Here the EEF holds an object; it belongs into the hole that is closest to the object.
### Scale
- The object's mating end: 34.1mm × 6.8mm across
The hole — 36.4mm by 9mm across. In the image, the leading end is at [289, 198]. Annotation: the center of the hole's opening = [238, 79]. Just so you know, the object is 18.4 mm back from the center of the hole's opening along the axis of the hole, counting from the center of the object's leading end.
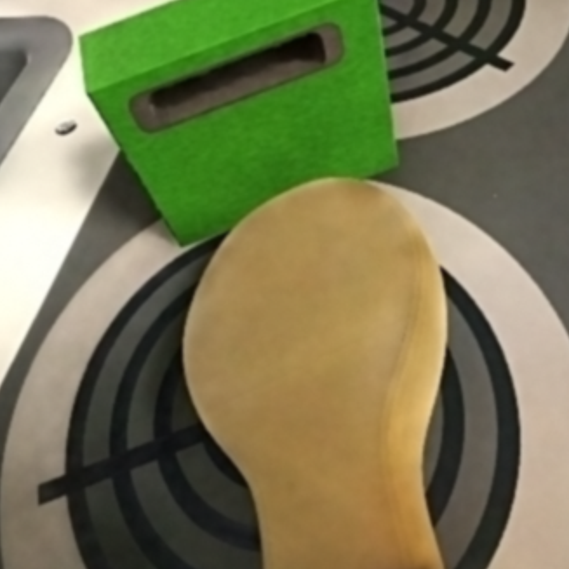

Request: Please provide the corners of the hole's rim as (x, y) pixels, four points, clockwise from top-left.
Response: [143, 95], [320, 28], [328, 64], [160, 127]
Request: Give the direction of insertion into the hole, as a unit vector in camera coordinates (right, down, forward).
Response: [-0.27, -0.69, 0.68]
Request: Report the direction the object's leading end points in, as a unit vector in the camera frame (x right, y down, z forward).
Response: [-0.07, -0.56, 0.82]
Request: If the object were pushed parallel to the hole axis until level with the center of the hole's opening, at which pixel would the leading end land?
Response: [265, 137]
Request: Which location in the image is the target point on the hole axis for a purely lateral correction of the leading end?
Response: [262, 140]
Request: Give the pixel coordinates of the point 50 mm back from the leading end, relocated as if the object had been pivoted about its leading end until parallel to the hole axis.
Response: [389, 445]
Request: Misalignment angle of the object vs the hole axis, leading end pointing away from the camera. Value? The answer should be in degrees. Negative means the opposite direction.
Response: 14
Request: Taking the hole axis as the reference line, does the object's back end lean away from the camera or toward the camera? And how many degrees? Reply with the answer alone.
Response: toward, 14°
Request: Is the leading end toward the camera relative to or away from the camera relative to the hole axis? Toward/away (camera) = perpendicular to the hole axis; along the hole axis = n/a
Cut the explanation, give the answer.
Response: away
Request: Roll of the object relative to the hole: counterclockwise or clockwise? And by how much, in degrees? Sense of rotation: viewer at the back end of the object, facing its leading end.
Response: counterclockwise, 13°
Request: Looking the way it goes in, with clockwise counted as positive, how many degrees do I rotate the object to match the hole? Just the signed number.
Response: +13
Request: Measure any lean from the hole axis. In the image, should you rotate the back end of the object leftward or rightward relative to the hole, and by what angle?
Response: Rightward, 7°
